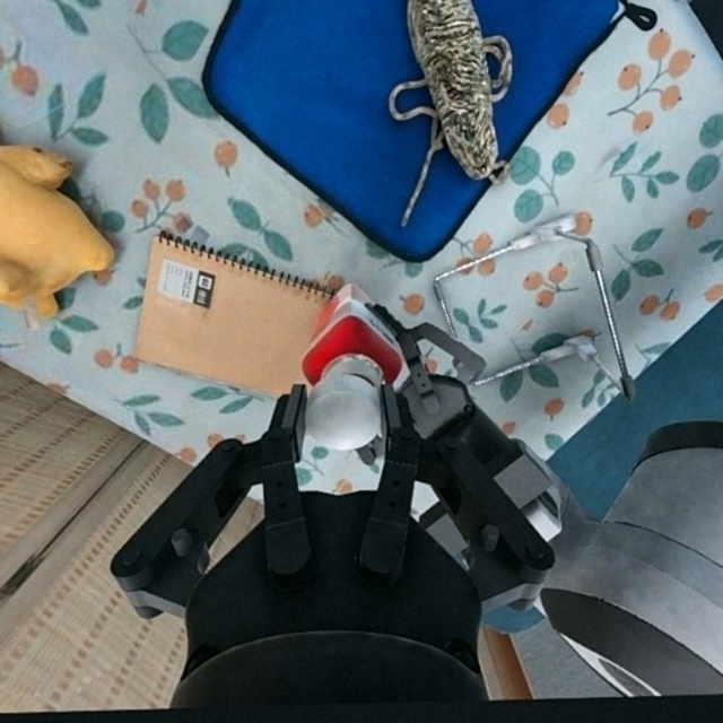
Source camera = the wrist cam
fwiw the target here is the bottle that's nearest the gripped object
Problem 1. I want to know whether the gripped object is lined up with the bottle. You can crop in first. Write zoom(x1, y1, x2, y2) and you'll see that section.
zoom(290, 320, 430, 460)
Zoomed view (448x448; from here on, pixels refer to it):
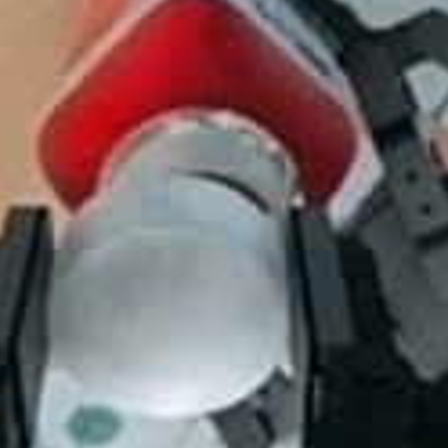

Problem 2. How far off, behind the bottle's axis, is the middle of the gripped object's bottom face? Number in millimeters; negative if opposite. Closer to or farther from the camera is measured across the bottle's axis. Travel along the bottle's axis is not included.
0.5

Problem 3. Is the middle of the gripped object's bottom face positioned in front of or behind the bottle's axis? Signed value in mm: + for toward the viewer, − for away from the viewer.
-0.5

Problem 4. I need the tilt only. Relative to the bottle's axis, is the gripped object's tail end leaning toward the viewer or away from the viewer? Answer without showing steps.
away

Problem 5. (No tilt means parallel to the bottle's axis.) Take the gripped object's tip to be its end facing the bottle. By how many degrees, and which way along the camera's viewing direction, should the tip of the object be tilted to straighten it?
10° away from the camera

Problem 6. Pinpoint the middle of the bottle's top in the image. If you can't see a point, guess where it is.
(199, 247)

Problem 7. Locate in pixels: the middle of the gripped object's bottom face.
(170, 269)

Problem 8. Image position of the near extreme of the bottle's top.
(199, 163)

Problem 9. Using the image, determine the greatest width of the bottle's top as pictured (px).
181

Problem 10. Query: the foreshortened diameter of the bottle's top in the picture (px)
160

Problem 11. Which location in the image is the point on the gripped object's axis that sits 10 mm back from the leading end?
(169, 306)

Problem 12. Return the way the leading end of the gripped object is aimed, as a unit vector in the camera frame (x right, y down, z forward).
[-0.02, -0.52, 0.85]

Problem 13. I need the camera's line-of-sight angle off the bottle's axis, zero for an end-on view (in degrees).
27

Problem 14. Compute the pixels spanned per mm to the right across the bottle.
5.5

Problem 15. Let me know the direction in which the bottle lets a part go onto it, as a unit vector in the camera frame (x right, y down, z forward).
[-0.03, -0.37, 0.93]

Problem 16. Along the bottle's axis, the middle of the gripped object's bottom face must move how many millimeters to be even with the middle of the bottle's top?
7.5 mm

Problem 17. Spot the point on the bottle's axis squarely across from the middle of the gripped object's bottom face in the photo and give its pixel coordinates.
(200, 267)

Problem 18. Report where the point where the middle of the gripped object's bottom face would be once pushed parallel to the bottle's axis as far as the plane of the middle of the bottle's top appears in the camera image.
(171, 249)
